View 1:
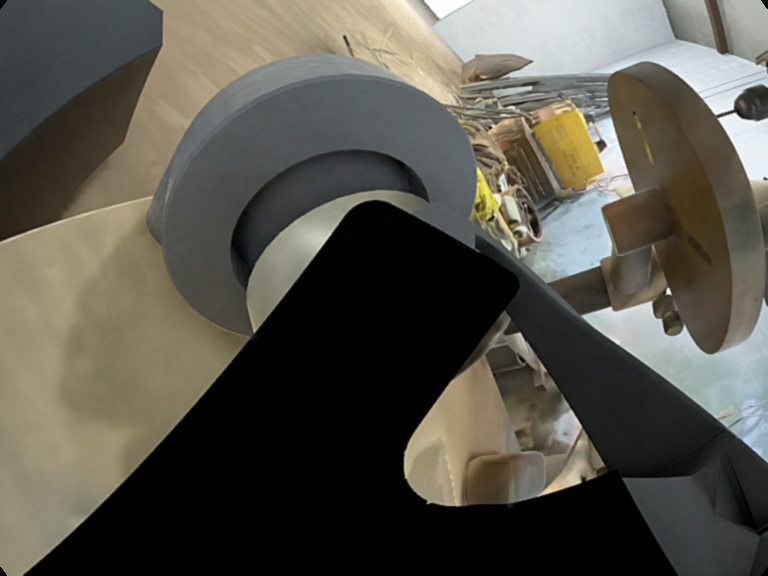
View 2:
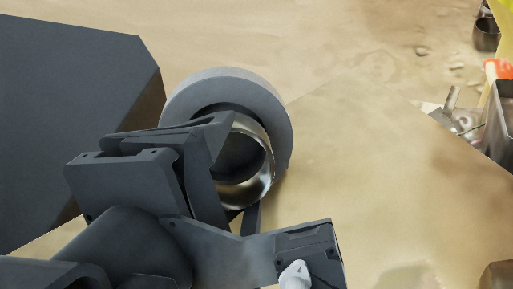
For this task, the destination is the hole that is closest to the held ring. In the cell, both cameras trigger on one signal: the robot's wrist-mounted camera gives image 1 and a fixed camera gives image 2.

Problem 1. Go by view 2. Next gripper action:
Move the held ring 2.2 mm left and 1.2 mm to the near side. Then slide it straight in.
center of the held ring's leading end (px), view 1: [353, 281]
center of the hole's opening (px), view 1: [336, 245]
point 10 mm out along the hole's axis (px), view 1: [348, 270]
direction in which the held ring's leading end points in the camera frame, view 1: [-0.43, -0.73, 0.53]
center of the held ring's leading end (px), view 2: [228, 151]
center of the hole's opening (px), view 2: [225, 142]
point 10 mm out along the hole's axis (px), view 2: [225, 148]
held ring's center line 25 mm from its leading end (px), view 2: [229, 167]
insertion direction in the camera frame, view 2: [-0.05, -0.39, 0.92]
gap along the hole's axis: 11.7 mm
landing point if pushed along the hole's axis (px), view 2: [228, 144]
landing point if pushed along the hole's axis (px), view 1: [339, 250]
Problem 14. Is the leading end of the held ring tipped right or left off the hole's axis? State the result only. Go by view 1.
left
